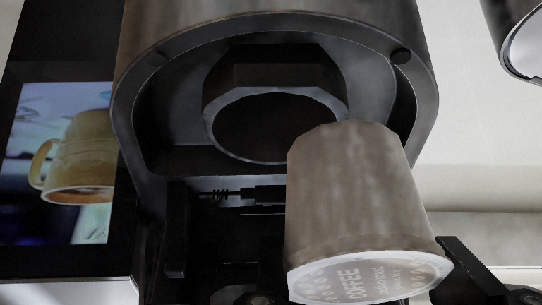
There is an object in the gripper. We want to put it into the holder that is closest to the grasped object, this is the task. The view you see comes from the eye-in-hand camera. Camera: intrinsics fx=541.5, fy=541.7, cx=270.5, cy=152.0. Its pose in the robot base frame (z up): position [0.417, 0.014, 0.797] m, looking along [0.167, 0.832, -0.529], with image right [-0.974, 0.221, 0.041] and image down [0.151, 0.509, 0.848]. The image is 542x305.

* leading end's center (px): [343, 149]
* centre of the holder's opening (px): [274, 129]
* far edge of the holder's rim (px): [280, 160]
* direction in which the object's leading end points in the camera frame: [-0.07, -0.86, 0.50]
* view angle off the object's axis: 60.3 degrees
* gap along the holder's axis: 20 mm
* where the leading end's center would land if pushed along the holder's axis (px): [337, 101]
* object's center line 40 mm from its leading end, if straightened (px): [358, 267]

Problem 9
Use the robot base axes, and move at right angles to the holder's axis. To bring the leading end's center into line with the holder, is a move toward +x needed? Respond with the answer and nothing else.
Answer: yes

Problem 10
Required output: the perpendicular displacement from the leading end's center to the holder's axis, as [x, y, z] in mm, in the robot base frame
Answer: [24.4, 10.7, 0.0]

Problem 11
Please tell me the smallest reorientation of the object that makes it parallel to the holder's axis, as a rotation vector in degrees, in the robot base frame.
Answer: [2, 1, 0]

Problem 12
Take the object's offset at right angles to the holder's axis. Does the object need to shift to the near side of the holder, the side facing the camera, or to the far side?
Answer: far

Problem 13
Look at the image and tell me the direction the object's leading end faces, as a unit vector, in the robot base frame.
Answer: [0.02, -0.03, -1.00]
